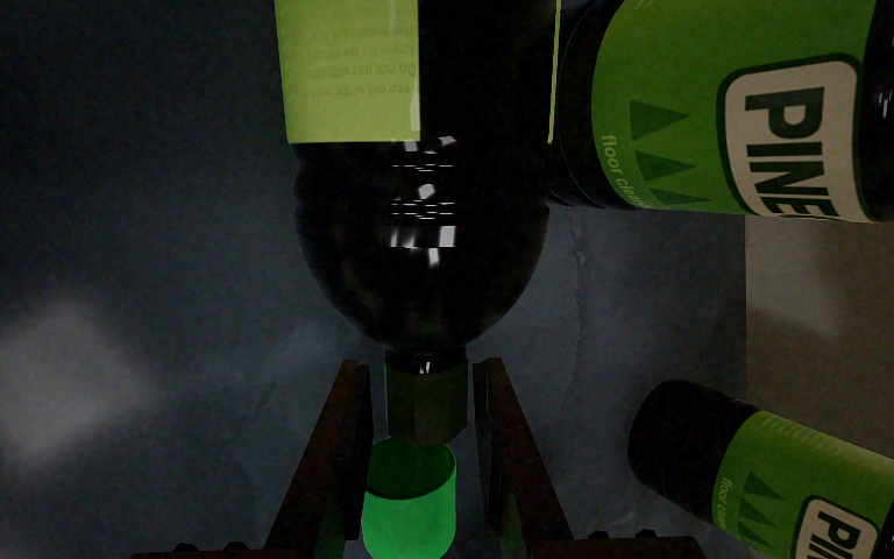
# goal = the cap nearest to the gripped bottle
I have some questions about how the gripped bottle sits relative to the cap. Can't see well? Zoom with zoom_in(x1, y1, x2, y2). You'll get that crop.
zoom_in(230, 169, 620, 559)
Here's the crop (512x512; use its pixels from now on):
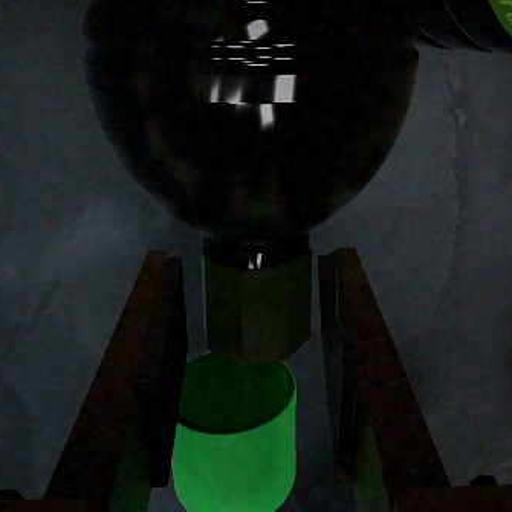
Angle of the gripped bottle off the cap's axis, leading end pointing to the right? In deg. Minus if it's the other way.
-2
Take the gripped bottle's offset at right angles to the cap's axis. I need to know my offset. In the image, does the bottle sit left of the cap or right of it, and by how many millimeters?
Right of it, 6.8 mm
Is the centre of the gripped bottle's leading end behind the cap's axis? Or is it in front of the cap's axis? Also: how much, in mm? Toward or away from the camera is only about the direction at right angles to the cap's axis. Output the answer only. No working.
3.9 mm behind
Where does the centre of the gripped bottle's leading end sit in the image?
(256, 332)
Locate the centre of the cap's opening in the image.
(229, 387)
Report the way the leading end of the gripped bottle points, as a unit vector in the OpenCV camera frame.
[0.00, 0.97, 0.26]
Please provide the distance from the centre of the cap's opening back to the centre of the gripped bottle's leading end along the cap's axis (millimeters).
10.9
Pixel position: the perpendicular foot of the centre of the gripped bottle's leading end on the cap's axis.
(226, 344)
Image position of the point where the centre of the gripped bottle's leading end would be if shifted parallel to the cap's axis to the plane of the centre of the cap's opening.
(258, 373)
